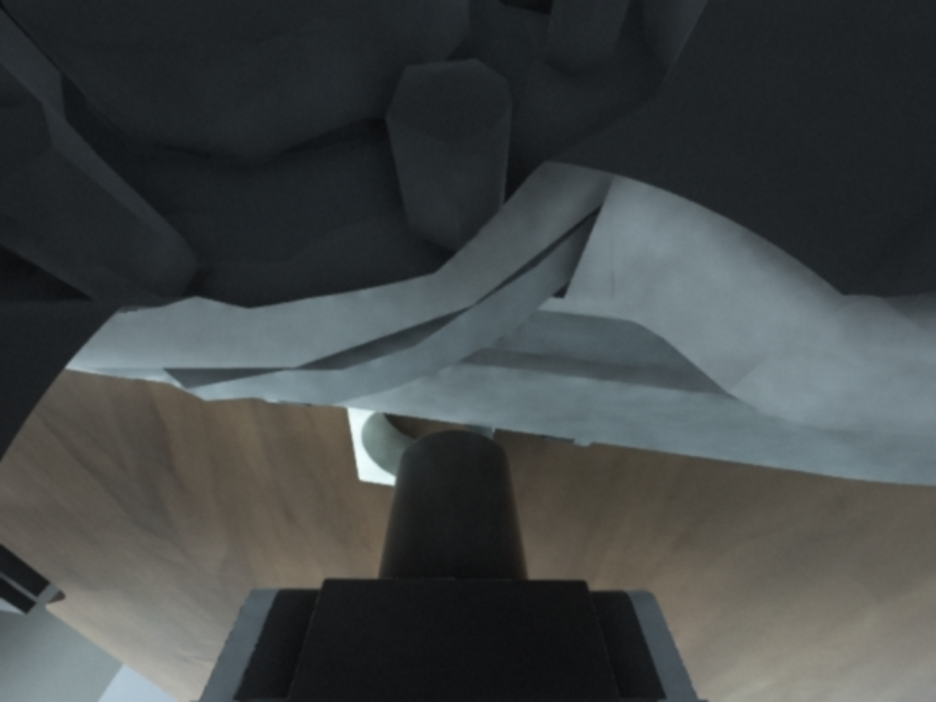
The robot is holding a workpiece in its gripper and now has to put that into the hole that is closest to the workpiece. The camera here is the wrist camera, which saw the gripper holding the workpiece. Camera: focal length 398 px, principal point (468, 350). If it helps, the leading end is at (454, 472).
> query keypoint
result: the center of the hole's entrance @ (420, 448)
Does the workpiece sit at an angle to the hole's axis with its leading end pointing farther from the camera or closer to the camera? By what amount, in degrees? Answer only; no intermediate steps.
9 deg farther
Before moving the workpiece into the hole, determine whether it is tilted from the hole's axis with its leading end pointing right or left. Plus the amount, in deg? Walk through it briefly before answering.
Leading end at (454, 472)
50 mm back along its center line: (452, 656)
If it were straight, that would be at (417, 665)
The difference has a component of 29.9 px right
At about 4.74 px/mm, that's 29.9 / 4.74 = 6.3 mm
Its back end leans asin(6.3 / 50) = 7° that way, so its leading end points left
=> 7 deg left
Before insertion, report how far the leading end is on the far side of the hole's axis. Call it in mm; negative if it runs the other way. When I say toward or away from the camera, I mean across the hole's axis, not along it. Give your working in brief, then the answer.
Leading end at (454, 472), hole at (420, 448)
Gap along the axis ≈ 8.9 mm
Pushed straight in, it lands at (459, 450)
Its miss has a component of 7.6 px closer to the camera
Scale that way ≈ 1.91 px/mm
Offset = 7.6 / 1.91 = 4.0 mm
=> -4.0
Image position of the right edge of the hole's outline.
(479, 462)
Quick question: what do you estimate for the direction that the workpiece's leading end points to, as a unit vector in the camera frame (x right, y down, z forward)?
[-0.02, -0.49, 0.87]
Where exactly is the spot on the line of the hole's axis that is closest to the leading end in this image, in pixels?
(413, 470)
